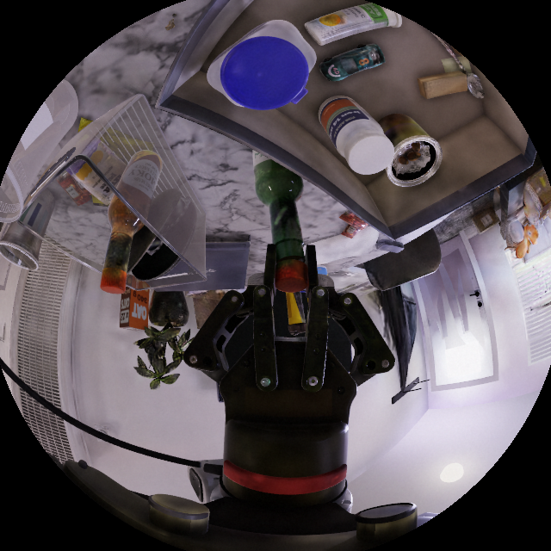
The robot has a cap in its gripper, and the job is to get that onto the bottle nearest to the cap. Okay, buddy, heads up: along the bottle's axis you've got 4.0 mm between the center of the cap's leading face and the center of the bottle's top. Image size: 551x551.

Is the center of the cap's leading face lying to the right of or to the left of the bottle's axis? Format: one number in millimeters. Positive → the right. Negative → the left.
-0.5

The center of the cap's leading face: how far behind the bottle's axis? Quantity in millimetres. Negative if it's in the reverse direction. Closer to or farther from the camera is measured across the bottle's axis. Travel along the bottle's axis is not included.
2.6

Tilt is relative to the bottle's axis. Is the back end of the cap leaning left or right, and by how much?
Left, 7°

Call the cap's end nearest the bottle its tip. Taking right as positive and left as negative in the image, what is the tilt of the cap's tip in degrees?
7°

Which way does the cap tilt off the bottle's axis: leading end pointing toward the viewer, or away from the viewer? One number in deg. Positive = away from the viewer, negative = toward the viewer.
10

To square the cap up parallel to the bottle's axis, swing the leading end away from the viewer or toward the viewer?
Toward
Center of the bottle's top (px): [290, 262]
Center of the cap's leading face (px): [291, 268]
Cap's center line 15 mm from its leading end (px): [291, 285]
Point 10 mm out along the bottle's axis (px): [292, 274]
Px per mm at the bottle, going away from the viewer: 0.5
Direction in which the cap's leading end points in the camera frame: [0.04, -0.87, 0.50]
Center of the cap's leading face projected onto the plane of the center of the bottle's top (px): [290, 263]
